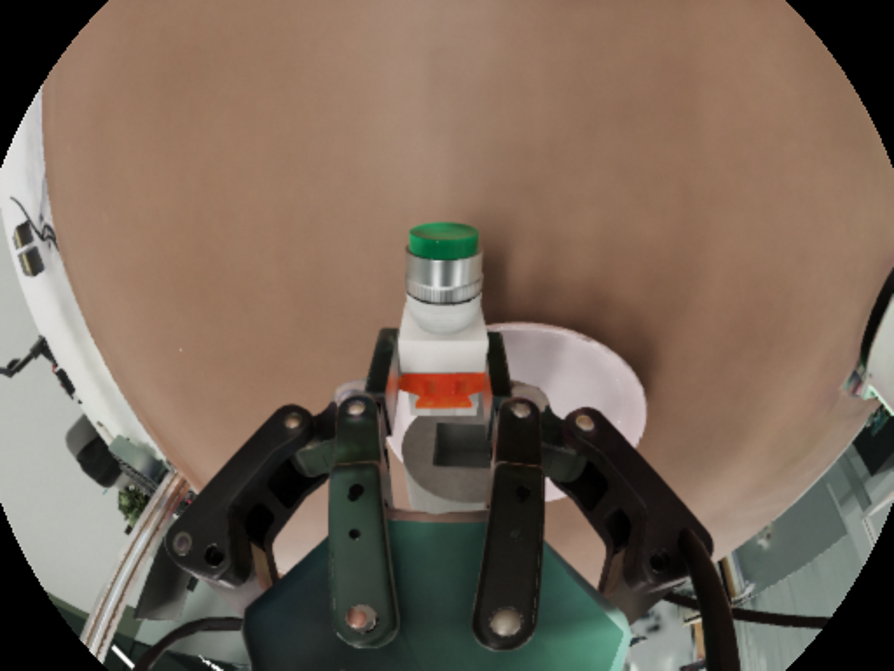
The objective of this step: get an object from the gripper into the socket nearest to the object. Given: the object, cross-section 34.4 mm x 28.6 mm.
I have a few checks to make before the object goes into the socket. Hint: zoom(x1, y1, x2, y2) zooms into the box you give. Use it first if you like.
zoom(310, 220, 640, 550)
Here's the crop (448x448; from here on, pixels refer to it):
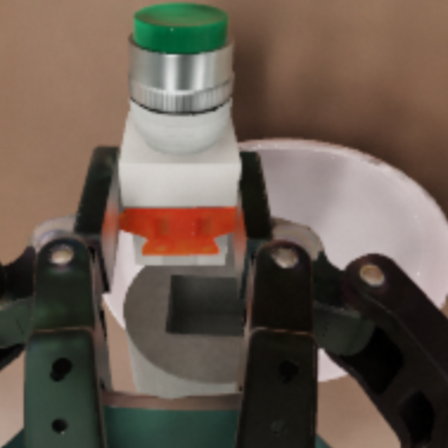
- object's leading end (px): [179, 254]
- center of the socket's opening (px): [213, 304]
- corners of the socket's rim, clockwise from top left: [171, 274], [256, 278], [260, 336], [165, 332]
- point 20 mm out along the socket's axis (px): [216, 270]
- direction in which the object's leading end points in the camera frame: [-0.01, 0.83, 0.56]
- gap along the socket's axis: 28.9 mm

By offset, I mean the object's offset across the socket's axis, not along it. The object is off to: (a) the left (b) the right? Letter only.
a

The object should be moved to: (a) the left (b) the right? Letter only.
b

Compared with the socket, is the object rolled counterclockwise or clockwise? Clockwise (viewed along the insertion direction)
counterclockwise

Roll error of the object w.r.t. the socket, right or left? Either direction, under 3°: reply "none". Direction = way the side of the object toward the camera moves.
right

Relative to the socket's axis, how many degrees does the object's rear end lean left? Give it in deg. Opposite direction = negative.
0
